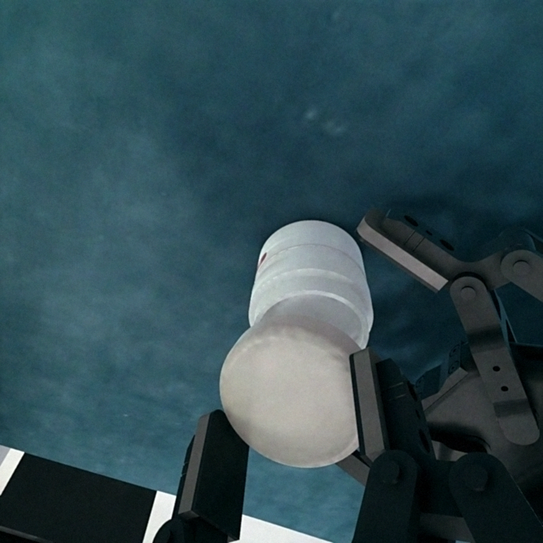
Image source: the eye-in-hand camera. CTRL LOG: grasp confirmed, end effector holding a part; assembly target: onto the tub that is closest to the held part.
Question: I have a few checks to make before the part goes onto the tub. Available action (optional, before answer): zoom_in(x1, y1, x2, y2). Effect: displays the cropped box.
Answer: zoom_in(190, 243, 490, 543)
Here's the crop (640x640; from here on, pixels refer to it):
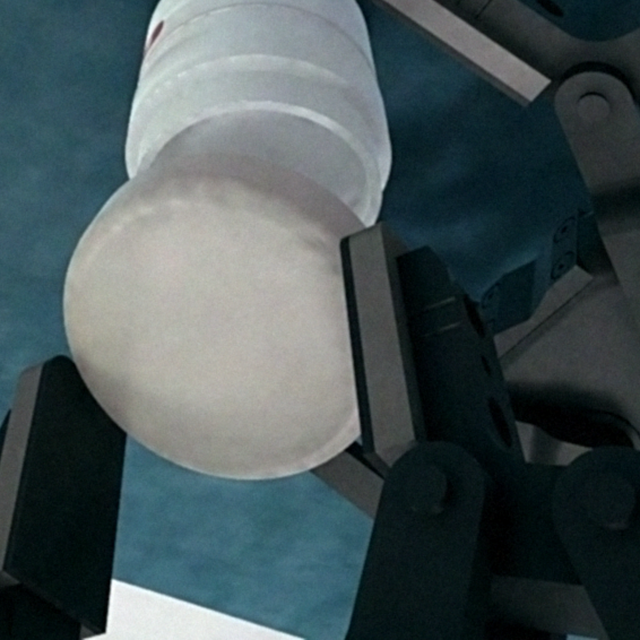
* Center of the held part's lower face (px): (233, 302)
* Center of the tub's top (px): (256, 198)
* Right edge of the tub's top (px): (381, 200)
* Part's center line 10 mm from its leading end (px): (219, 333)
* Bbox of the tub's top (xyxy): [135, 102, 379, 280]
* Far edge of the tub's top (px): (255, 282)
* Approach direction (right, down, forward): [0.07, -0.58, 0.81]
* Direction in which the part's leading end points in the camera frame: [0.28, -0.27, 0.92]
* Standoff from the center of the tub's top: 16.1 mm
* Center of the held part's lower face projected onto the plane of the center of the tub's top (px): (235, 234)

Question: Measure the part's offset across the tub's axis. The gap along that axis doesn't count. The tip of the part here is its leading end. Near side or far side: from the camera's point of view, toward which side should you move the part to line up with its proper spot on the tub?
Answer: Near side

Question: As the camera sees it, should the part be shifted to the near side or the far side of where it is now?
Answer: the near side

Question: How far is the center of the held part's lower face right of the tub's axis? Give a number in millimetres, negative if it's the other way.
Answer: -3.8

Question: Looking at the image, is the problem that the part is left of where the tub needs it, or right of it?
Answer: It's left of it.

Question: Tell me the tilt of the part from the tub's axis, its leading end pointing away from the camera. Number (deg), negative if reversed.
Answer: 19

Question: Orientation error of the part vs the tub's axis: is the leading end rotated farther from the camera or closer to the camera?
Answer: Farther

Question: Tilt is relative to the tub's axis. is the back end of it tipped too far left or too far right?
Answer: left
